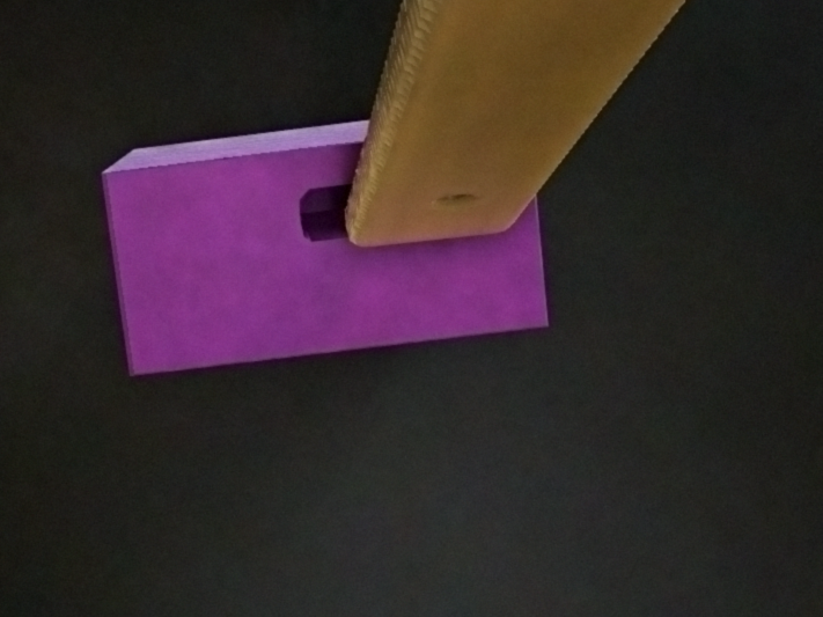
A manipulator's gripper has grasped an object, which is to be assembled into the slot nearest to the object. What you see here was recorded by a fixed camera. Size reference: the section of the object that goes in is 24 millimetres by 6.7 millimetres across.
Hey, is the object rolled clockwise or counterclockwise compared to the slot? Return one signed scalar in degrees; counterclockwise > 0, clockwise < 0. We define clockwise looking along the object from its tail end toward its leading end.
-0.6

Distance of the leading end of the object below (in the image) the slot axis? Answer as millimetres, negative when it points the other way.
1.8

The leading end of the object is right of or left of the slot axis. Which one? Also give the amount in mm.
right, 5.8 mm

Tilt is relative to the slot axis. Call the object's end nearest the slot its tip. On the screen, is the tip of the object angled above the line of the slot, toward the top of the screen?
No

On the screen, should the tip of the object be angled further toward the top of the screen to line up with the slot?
Yes

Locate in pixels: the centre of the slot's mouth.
[383, 206]

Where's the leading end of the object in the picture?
[426, 222]

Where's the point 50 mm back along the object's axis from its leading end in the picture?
[493, 92]

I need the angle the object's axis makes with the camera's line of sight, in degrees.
16.7°

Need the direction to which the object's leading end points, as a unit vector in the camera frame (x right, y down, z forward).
[0.06, 0.30, 0.95]

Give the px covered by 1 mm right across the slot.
6.7

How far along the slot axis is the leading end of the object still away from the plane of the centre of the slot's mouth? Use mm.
Can't tell exactly when looking along the axis: roughly 0 to 13 mm. A look from the side would settle it.

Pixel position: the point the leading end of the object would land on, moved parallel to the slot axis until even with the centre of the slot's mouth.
[422, 218]
